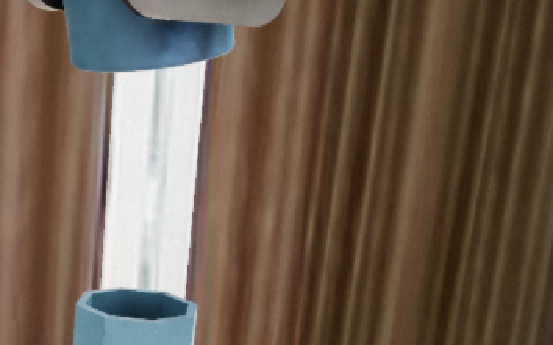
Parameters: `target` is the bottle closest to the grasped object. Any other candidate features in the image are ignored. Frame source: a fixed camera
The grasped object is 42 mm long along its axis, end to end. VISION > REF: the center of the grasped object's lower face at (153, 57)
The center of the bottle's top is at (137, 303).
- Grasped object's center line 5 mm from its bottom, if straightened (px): (156, 22)
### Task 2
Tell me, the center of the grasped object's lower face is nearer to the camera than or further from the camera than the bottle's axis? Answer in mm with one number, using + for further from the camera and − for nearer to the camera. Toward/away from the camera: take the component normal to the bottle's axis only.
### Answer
2.6
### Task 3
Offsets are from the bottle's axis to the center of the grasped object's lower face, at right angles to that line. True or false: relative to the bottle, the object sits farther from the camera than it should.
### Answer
True
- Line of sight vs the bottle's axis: 73°
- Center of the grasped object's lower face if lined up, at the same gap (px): (156, 58)
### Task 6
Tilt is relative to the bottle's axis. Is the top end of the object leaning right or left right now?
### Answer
Left
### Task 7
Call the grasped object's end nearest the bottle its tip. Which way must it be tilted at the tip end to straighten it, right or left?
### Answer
left
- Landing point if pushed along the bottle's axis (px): (134, 298)
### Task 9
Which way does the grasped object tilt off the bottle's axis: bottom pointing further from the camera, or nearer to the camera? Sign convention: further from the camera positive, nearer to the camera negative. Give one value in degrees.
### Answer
6
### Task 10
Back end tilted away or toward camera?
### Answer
toward
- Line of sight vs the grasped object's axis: 82°
